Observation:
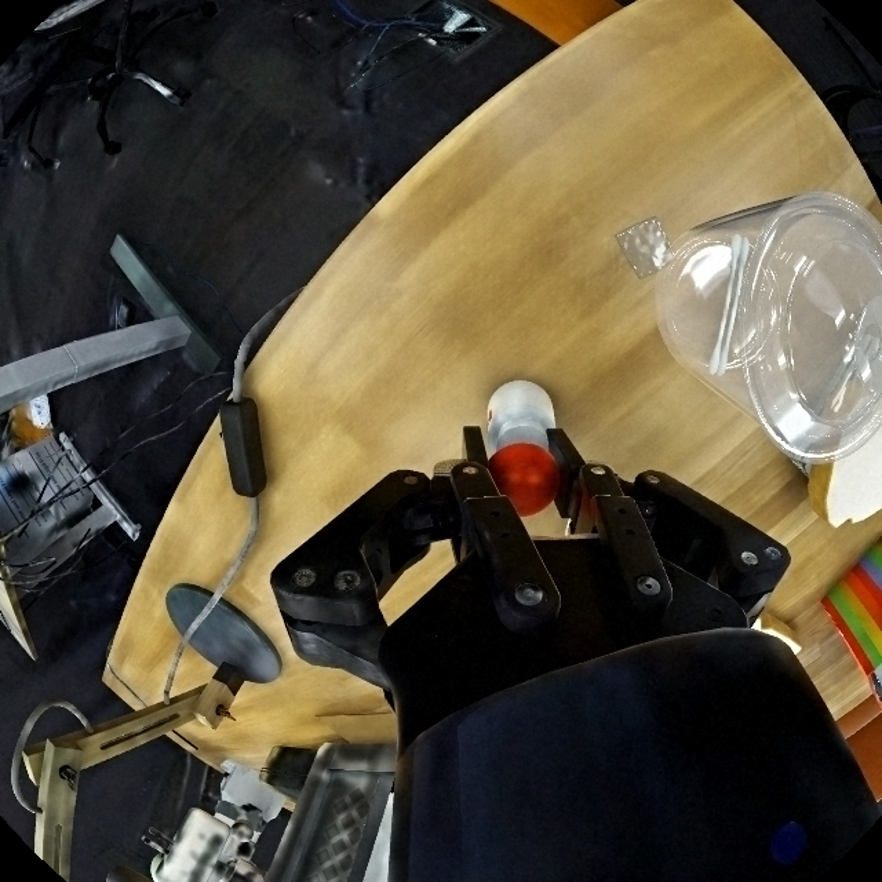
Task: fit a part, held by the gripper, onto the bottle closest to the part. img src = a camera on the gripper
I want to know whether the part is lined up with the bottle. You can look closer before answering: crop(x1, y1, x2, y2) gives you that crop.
crop(420, 390, 570, 540)
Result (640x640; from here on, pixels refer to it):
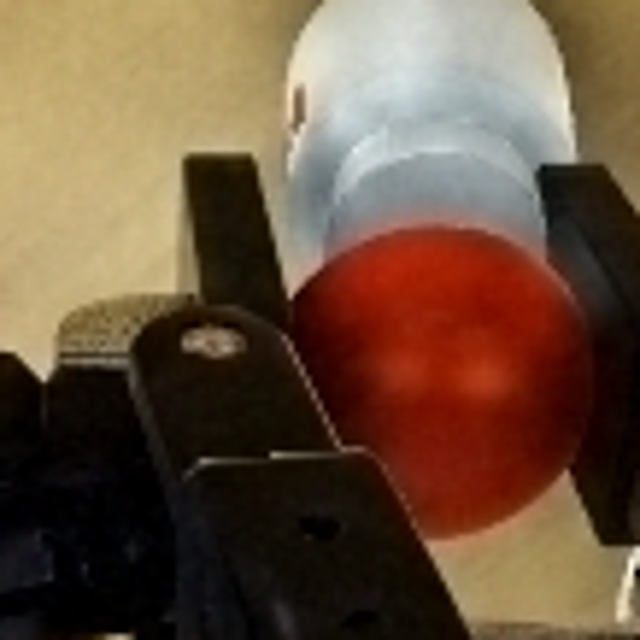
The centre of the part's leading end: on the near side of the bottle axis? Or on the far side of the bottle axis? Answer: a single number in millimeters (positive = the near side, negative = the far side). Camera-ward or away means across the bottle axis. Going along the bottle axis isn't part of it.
-4.9
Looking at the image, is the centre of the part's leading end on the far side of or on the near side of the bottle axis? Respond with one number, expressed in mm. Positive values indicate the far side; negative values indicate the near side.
+4.9
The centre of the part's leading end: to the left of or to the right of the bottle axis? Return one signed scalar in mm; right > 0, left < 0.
-1.6
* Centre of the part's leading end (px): (424, 370)
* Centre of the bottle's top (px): (436, 259)
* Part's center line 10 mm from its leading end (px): (444, 429)
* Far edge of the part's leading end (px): (427, 506)
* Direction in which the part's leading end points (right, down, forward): [0.00, -0.42, 0.91]
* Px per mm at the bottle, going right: 10.4
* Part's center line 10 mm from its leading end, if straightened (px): (425, 425)
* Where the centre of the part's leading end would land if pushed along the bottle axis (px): (422, 305)
